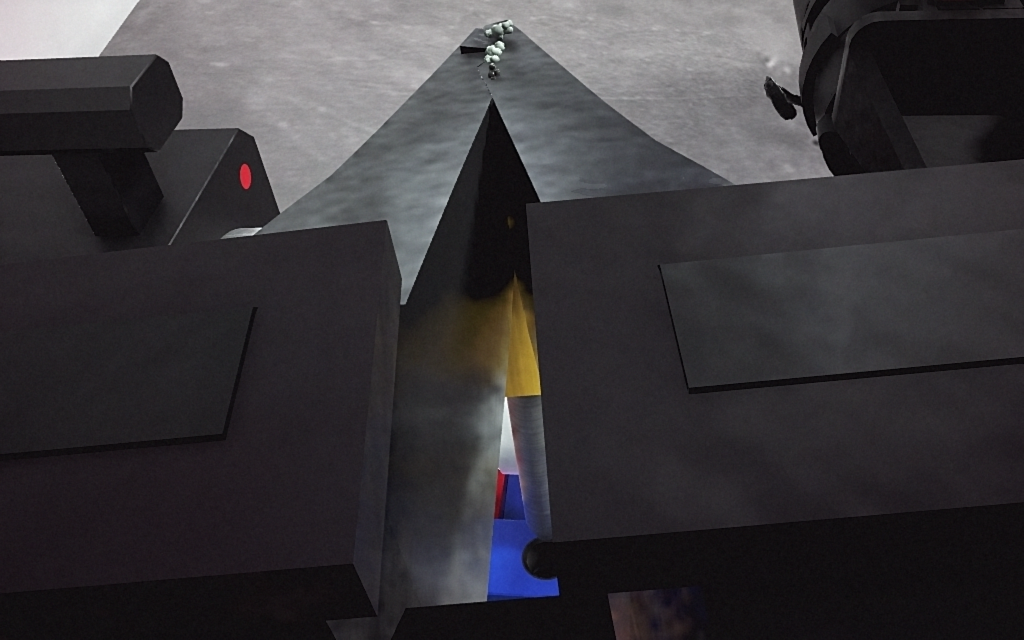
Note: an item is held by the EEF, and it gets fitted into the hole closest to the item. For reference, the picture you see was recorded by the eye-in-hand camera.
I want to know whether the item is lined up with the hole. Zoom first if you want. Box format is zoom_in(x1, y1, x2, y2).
zoom_in(440, 440, 640, 640)
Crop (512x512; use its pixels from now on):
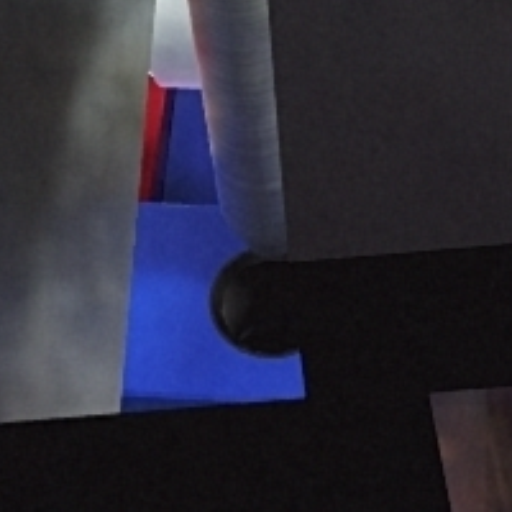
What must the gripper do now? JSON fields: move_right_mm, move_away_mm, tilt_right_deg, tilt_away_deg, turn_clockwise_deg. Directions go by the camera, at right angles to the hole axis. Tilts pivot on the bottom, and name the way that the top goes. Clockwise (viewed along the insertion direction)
{"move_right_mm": -0.5, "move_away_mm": -4.0, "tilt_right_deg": 0, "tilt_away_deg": 4, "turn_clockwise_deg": 0}
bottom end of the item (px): [271, 233]
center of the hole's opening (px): [272, 300]
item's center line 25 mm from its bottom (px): [248, 45]
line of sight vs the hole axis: 31°
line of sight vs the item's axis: 29°
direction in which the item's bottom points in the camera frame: [0.09, 0.67, 0.74]
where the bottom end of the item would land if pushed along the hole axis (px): [273, 252]
